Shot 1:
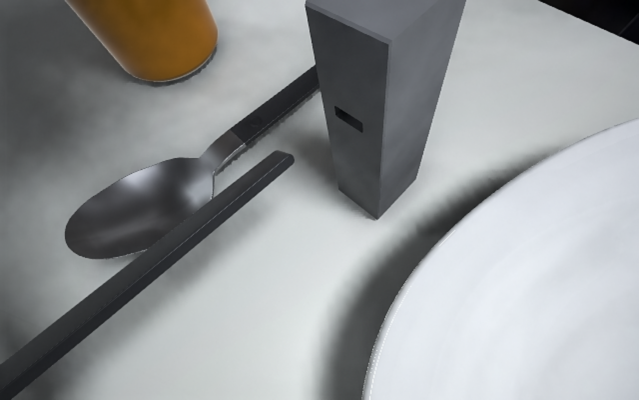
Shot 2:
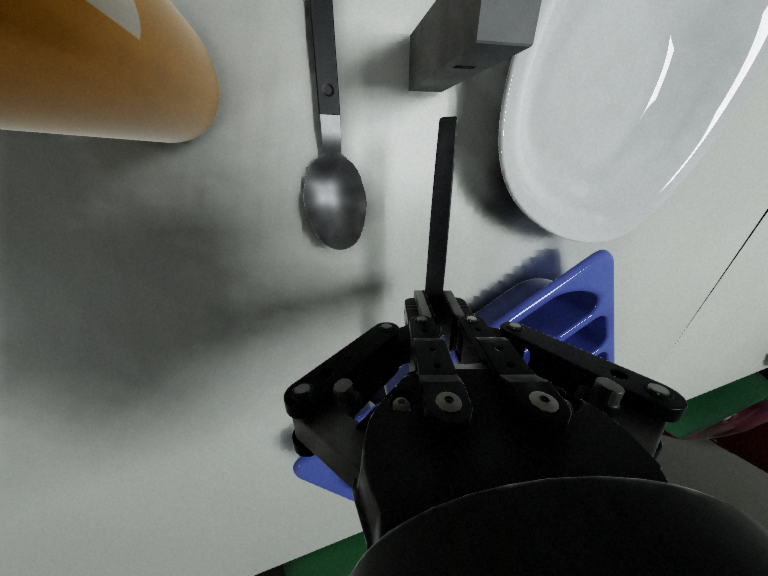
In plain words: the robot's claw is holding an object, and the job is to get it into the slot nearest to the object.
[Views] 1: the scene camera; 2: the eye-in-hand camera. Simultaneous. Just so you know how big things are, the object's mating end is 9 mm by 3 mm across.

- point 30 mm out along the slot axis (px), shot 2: (456, 144)
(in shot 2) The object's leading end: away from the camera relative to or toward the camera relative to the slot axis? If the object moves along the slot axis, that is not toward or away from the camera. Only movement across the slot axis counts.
toward
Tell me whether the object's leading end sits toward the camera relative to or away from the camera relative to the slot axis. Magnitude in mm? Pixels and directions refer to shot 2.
toward, 2 mm
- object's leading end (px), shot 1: (287, 154)
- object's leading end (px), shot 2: (448, 116)
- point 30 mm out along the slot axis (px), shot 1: (267, 193)
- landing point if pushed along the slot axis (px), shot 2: (453, 66)
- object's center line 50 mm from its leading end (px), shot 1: (119, 288)
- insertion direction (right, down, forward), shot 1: [0.70, -0.68, 0.23]
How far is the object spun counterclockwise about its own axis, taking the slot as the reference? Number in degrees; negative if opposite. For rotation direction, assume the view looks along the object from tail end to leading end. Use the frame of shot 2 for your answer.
30.3
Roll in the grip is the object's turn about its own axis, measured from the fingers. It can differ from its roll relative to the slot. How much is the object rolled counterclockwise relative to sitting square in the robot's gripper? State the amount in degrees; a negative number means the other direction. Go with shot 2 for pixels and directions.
17.8
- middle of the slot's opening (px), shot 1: (348, 119)
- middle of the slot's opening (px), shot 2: (464, 67)
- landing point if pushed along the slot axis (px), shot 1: (334, 111)
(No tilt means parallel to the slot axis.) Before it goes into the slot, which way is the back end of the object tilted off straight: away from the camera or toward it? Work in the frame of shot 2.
The back end is tilted 3.8° toward the camera.
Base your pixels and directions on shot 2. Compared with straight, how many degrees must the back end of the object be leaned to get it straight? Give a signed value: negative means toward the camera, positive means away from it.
+3.8°
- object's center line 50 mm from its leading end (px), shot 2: (439, 222)
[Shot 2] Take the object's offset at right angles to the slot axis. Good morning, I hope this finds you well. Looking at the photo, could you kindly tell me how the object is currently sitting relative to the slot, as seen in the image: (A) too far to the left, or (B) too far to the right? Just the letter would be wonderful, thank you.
A
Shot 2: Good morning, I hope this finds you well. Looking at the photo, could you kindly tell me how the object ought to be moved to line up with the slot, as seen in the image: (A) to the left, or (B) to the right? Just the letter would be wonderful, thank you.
B
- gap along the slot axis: 19 mm
